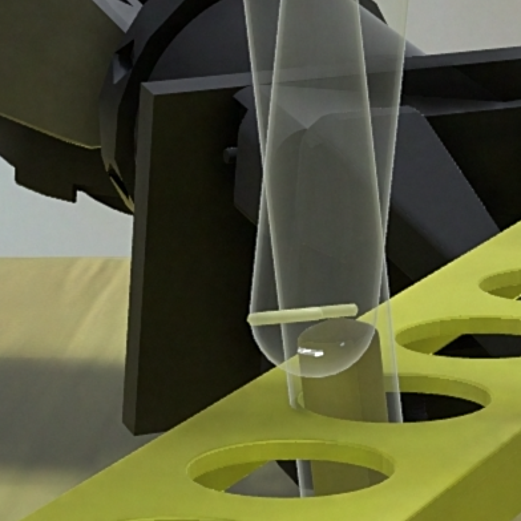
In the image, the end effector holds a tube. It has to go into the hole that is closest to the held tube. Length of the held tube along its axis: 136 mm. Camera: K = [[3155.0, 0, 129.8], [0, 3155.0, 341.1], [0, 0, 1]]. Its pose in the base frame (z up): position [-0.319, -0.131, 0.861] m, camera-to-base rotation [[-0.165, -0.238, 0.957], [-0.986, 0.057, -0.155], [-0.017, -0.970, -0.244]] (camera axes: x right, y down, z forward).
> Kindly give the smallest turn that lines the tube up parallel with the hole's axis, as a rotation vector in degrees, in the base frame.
[-8, -7, 0]

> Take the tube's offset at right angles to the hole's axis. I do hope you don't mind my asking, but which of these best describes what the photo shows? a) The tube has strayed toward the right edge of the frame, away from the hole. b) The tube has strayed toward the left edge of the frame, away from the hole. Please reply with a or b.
a

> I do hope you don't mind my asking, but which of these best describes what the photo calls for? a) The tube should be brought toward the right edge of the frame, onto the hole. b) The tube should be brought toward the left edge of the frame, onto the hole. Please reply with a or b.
b

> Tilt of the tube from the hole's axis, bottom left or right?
left

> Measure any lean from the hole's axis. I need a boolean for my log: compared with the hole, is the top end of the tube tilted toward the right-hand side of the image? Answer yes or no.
yes

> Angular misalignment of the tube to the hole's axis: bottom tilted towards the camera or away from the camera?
towards

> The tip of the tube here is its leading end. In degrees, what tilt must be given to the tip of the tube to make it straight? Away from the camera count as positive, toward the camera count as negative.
+9°

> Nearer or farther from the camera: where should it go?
nearer

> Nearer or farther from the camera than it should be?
farther

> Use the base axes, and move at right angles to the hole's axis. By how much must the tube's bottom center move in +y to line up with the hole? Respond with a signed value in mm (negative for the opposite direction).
+2.2

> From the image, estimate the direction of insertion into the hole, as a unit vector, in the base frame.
[0.00, 0.00, -1.00]
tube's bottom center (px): [307, 377]
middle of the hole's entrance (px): [290, 468]
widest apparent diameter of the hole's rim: 208 px
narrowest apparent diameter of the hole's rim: 59 px
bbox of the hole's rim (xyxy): [186, 439, 395, 498]
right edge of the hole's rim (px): [395, 468]
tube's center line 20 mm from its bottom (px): [325, 196]
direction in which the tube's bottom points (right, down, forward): [-0.09, 0.99, 0.10]
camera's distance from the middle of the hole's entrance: 34.9 cm
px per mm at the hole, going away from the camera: 2.6
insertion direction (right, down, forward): [0.02, 0.97, 0.24]

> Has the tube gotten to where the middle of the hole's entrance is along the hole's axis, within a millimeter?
no
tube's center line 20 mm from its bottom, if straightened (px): [306, 199]
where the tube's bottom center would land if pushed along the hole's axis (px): [307, 463]
